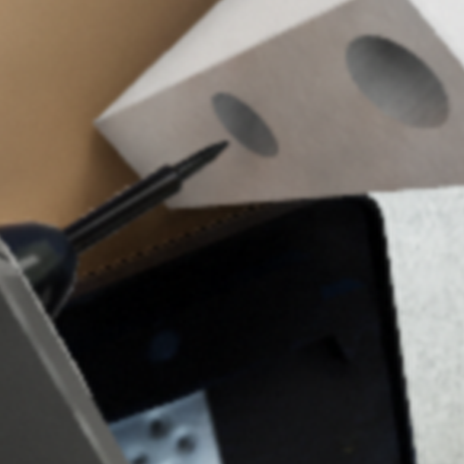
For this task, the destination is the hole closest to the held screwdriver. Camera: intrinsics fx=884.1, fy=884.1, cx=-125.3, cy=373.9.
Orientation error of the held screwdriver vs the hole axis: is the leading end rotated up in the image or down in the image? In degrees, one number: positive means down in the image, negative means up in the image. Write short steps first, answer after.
Leading end at [227, 142]
30 mm back along its center line: [62, 246]
If it were straight, that would be at [84, 275]
The difference has a component of 35.8 px up in the image
At about 6.26 px/mm, that's 35.8 / 6.26 = 5.7 mm
Its rear end leans asin(5.7 / 30) = 11° that way, so its leading end points down in the image
Answer: +11
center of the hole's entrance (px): [244, 125]
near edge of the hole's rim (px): [257, 113]
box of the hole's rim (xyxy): [211, 92, 278, 158]
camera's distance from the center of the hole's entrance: 15.7 cm
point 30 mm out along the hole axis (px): [102, 257]
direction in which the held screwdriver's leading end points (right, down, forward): [0.84, -0.53, -0.10]
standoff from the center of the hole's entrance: 4.4 mm
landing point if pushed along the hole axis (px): [249, 122]
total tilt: 11 degrees
